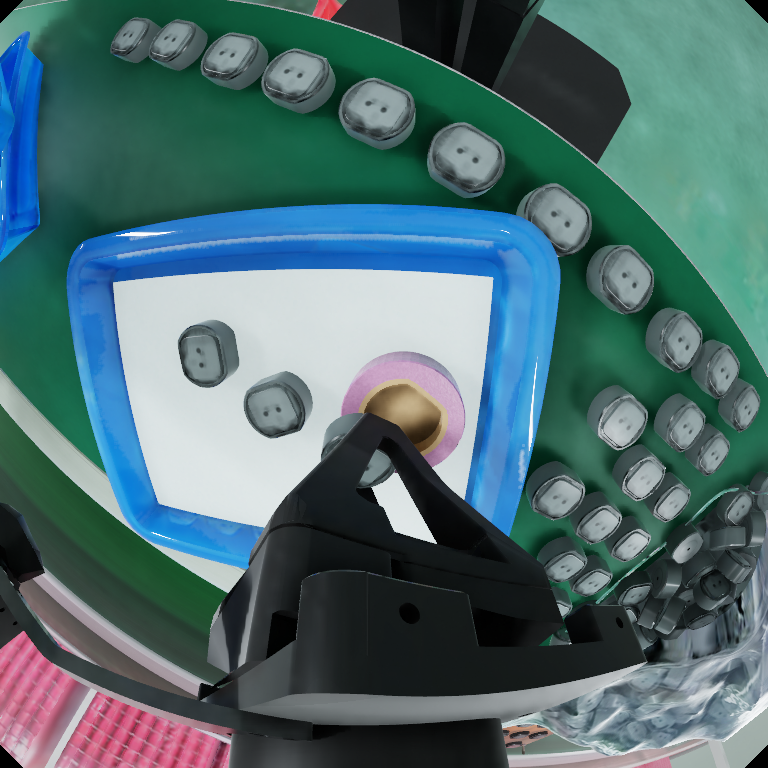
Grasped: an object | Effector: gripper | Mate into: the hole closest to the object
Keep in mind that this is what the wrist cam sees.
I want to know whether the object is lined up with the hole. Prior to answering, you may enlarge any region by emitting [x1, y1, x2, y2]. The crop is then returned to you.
[270, 320, 530, 580]
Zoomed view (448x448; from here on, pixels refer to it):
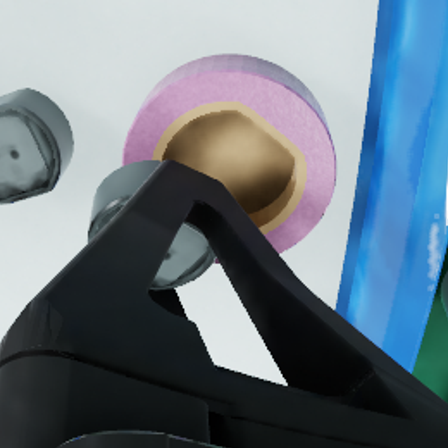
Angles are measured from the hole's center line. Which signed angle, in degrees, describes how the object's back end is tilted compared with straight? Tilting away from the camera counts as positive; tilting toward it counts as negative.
+9.2°
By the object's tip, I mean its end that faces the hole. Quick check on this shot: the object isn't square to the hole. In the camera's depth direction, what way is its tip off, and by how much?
Toward the camera, 9.2°
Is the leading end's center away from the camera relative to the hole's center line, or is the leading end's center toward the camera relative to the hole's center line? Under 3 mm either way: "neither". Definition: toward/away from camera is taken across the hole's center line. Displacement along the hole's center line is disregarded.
Away
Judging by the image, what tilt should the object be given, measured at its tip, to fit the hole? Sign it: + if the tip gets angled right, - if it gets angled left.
8.6°
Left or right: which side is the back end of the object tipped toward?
Right
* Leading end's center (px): [154, 207]
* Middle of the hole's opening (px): [228, 175]
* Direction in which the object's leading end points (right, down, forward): [-0.03, -0.50, 0.86]
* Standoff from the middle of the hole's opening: 4 mm
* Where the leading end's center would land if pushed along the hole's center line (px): [157, 199]
